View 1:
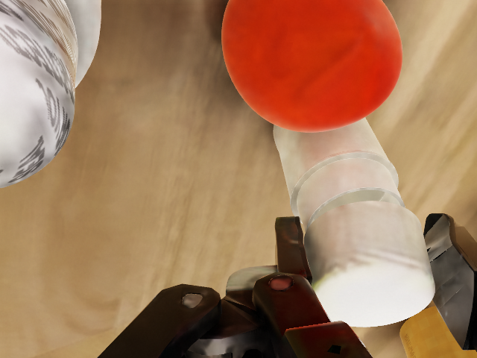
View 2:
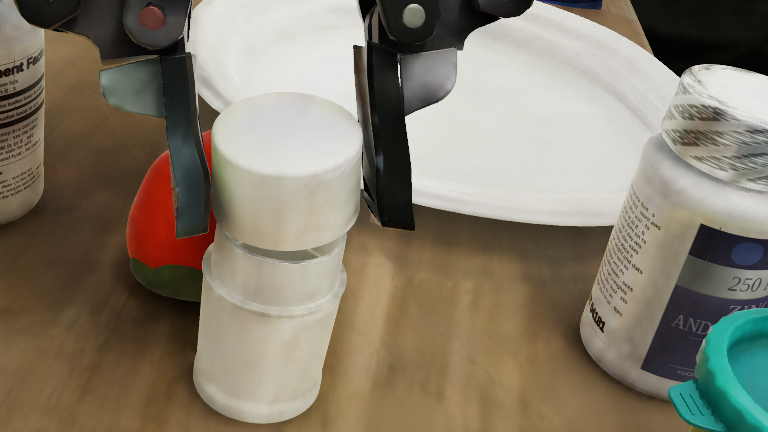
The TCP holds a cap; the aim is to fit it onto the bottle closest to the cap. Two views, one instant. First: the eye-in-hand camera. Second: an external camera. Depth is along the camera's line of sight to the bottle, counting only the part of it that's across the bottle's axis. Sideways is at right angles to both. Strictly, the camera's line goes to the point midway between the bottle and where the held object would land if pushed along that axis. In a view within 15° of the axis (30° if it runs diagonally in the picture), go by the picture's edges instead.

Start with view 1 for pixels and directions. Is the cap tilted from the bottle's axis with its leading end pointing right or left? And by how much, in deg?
Right, 9°

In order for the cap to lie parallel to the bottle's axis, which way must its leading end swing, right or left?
Left

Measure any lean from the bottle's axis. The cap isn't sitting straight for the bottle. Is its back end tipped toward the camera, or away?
Away

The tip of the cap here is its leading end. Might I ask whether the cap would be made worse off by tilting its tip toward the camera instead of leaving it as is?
Yes
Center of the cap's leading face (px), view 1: (361, 237)
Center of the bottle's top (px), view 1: (355, 224)
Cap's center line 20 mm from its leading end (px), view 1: (372, 300)
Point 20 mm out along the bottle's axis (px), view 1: (376, 280)
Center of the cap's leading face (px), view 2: (286, 203)
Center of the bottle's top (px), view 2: (282, 224)
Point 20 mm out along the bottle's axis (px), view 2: (294, 146)
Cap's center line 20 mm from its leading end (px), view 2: (287, 127)
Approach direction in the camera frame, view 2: [-0.18, 0.84, 0.51]
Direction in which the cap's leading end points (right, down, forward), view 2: [-0.07, 0.79, 0.61]
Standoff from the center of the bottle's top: 5 mm
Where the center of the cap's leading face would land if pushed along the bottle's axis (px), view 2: (283, 223)
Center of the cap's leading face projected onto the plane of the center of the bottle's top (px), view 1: (356, 223)
